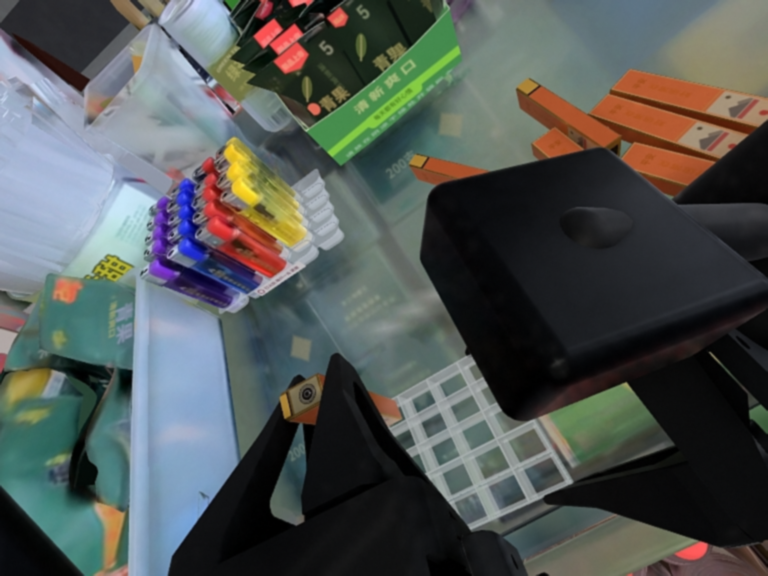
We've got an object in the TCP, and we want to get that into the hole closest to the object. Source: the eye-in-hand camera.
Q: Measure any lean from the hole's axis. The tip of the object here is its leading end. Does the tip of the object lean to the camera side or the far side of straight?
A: It leans to the far side, by 5°.
